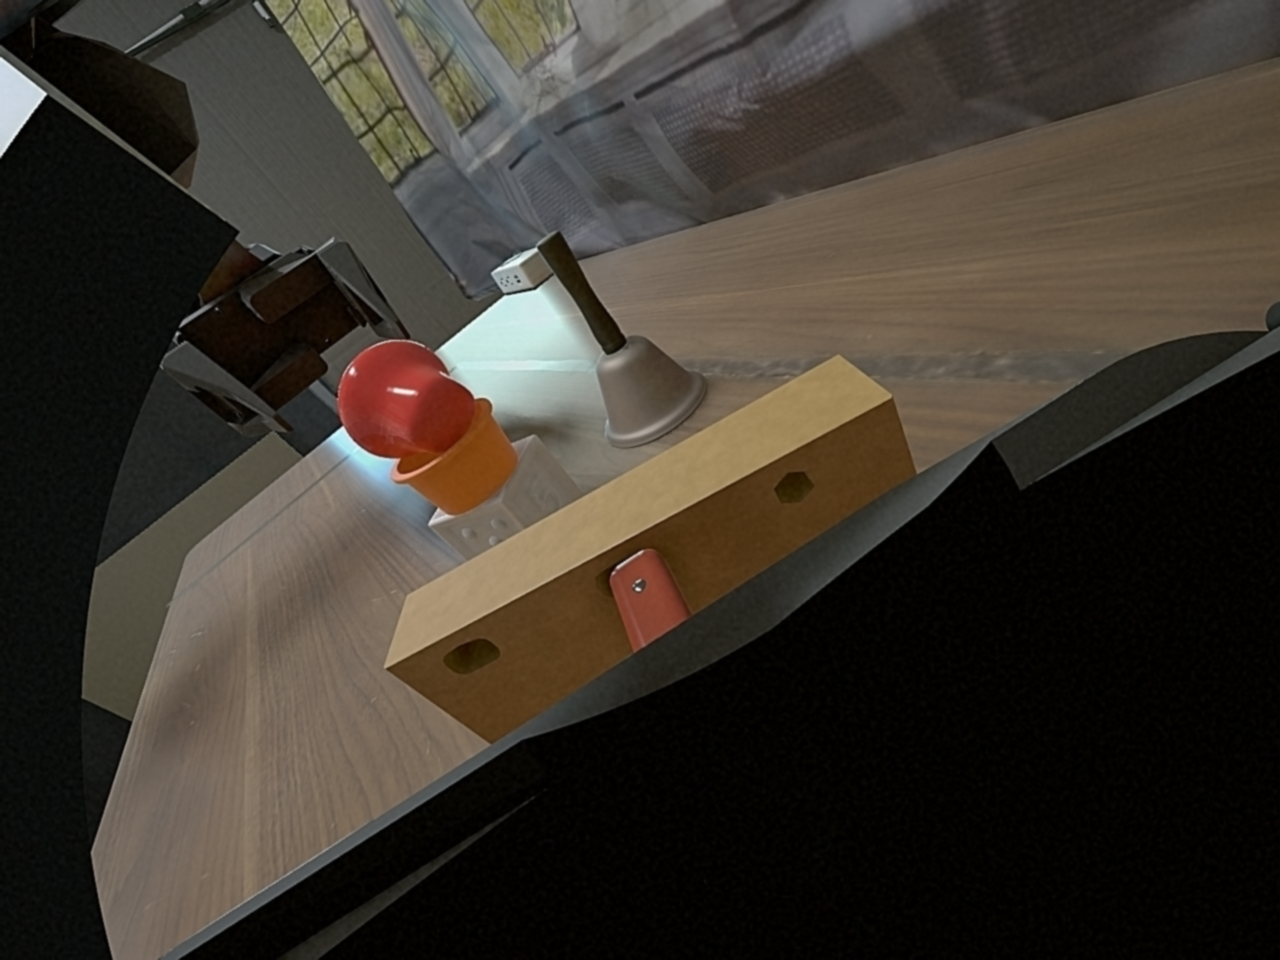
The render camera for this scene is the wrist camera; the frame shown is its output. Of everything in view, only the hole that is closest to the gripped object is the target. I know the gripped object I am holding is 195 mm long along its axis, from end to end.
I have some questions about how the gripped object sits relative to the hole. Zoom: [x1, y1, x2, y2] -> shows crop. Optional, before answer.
[520, 470, 700, 650]
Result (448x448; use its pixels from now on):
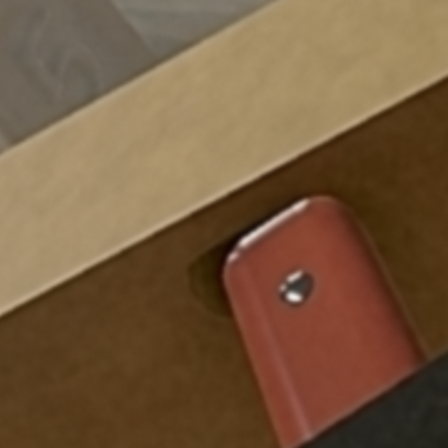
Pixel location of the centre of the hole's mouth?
(258, 265)
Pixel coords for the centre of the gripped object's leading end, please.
(286, 235)
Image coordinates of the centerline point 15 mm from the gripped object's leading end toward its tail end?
(324, 323)
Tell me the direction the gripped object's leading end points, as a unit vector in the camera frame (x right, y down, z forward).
[-0.28, -0.50, 0.82]
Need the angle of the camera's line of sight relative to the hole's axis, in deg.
42.5
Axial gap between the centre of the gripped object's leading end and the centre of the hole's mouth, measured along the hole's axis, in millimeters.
4 mm
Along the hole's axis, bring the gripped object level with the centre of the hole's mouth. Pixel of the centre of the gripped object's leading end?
(282, 215)
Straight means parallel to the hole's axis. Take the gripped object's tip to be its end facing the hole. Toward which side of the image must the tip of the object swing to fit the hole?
Right
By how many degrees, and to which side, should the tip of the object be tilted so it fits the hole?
8.3° to the right
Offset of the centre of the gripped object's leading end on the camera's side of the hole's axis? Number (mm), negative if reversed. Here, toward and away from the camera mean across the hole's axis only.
7
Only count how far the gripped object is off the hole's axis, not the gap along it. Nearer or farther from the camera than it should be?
nearer
